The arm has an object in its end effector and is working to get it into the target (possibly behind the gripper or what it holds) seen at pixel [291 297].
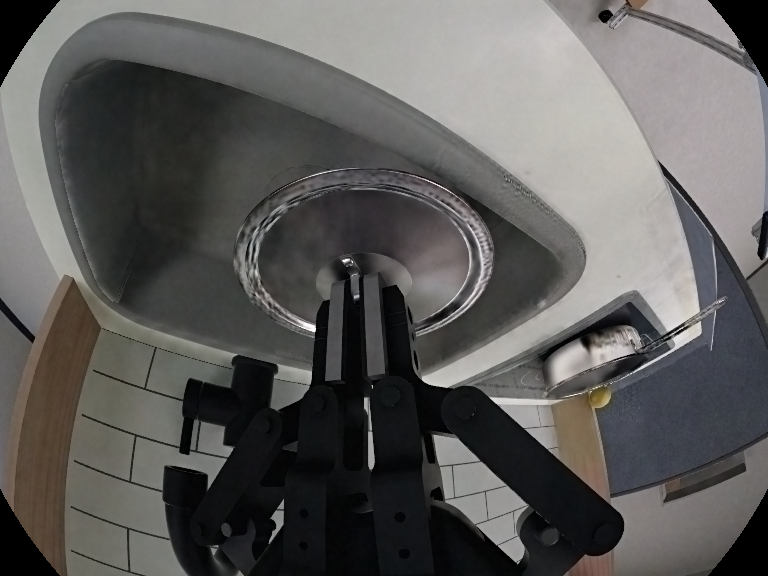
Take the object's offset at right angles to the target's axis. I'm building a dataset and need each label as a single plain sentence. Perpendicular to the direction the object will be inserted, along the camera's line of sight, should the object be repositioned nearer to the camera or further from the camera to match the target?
It should be repositioned further from the camera.
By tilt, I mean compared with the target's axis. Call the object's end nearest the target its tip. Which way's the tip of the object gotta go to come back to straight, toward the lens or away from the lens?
Toward
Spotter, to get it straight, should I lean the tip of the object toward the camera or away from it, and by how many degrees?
Toward the camera, 2°
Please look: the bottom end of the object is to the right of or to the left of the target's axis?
Right
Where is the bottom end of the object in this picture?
(364, 277)
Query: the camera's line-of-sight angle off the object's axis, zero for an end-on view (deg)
51°
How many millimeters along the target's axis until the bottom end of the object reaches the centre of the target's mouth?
3 mm
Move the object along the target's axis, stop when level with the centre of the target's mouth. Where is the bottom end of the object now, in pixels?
(364, 271)
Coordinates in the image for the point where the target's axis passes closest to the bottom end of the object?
(290, 303)
